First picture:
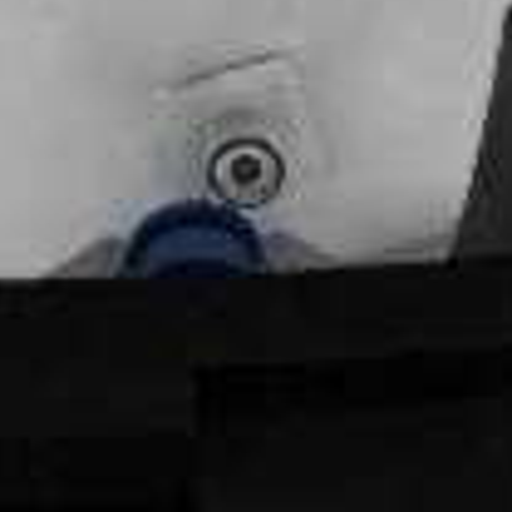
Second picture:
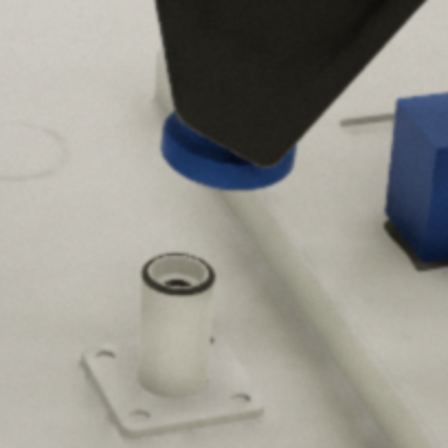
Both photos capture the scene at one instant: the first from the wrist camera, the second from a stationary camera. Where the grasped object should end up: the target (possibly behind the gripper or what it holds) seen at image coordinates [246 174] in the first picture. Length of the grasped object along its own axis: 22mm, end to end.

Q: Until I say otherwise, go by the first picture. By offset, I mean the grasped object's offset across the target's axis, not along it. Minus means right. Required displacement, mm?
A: -5.9 mm
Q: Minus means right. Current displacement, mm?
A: 5.9 mm
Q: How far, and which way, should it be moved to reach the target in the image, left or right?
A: 5.9 mm right
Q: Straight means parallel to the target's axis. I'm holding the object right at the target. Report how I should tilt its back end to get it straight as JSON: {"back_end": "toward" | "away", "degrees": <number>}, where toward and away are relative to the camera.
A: {"back_end": "toward", "degrees": 3}
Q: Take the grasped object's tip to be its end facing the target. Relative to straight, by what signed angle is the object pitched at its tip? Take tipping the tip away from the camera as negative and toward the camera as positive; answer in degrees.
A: +3°
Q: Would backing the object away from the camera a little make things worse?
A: Yes
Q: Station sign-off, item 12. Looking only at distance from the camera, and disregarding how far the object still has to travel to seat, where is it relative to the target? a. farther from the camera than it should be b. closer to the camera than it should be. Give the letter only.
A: a
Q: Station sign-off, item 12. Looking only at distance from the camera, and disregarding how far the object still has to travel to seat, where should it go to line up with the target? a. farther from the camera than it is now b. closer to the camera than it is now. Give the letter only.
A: b
